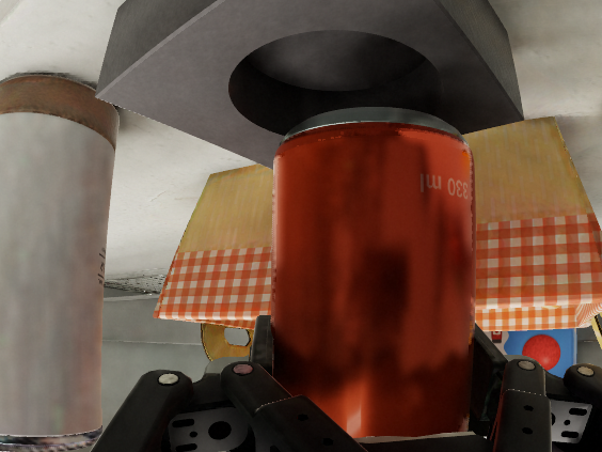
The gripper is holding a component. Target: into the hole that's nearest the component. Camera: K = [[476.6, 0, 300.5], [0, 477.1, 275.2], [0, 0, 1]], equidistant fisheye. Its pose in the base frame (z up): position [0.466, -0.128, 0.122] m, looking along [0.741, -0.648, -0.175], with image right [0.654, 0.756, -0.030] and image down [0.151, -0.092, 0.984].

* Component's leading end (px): (373, 132)
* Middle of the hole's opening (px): (335, 96)
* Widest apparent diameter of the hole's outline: 215 px
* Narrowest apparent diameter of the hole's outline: 112 px
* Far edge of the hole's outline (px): (339, 143)
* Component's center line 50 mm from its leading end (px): (373, 282)
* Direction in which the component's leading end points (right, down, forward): [0.01, -1.00, 0.00]
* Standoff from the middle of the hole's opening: 7 mm
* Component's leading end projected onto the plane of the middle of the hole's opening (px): (372, 115)
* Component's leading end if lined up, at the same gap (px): (335, 114)

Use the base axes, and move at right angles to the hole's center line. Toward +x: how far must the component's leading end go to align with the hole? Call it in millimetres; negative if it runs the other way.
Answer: -17

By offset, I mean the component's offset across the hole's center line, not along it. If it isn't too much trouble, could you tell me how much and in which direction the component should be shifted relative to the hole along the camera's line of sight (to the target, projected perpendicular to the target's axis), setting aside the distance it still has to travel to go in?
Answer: 12 mm toward the camera

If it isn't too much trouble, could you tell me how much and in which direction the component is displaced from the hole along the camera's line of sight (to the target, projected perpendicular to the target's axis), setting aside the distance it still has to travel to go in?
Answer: 12 mm away from the camera

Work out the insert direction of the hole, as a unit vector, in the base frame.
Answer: [0.00, 0.00, -1.00]

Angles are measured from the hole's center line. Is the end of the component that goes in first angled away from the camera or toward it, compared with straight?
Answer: toward

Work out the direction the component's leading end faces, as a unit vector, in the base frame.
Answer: [-0.14, 0.10, -0.98]
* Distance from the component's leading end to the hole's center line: 17 mm
